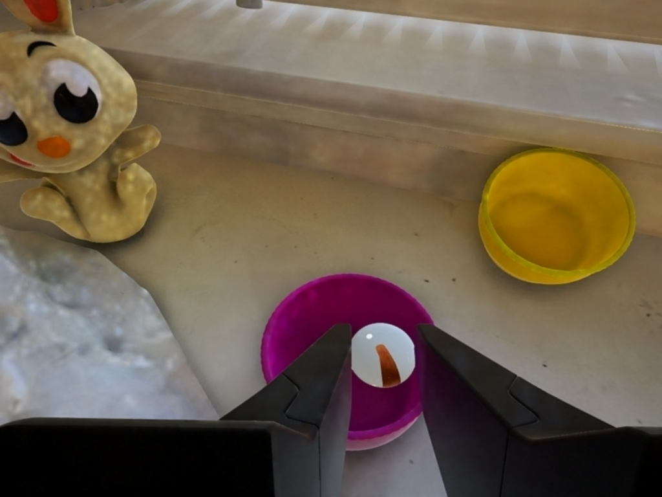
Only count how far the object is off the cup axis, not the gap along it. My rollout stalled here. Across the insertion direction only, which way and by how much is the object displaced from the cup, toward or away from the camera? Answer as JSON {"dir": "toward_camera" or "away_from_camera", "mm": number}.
{"dir": "toward_camera", "mm": 12.7}
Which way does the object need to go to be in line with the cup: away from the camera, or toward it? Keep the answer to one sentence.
It needs to go away from the camera.
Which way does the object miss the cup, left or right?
right
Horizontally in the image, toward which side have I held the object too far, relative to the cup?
The right.
